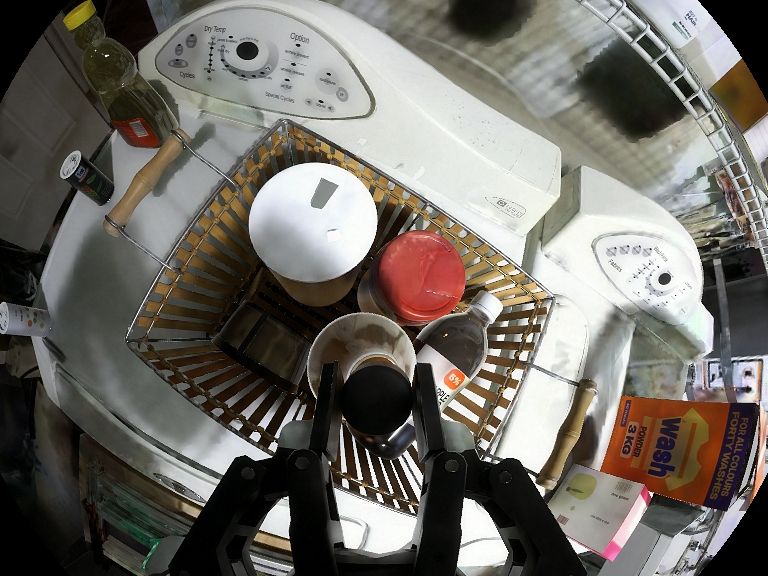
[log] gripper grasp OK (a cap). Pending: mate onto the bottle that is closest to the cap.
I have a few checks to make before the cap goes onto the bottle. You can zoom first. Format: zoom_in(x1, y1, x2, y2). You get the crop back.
zoom_in(280, 320, 420, 460)
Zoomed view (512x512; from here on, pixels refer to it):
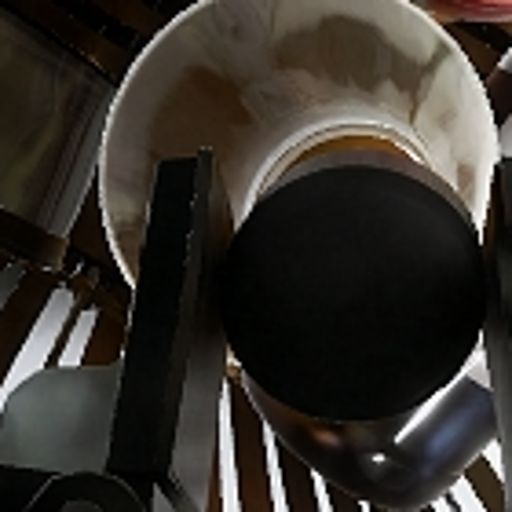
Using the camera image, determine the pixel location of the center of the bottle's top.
(353, 226)
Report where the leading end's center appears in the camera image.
(358, 271)
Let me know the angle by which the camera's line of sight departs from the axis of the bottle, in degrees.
14
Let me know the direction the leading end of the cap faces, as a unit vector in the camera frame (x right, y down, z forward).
[0.01, 0.14, 0.99]
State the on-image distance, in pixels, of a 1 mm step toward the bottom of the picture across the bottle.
7.9
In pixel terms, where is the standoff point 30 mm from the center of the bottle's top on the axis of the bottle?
(412, 271)
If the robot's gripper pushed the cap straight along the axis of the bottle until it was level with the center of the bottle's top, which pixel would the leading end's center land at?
(350, 263)
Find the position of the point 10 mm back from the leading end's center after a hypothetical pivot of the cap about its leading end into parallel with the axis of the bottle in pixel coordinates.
(375, 287)
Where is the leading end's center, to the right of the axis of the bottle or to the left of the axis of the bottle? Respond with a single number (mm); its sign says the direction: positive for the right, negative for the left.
-0.4
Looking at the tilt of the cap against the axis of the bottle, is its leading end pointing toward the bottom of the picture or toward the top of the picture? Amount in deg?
2 degrees up
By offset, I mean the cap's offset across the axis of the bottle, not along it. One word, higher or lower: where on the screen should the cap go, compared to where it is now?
higher
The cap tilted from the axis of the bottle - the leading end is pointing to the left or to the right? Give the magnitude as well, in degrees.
13 degrees right
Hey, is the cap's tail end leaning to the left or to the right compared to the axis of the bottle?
left
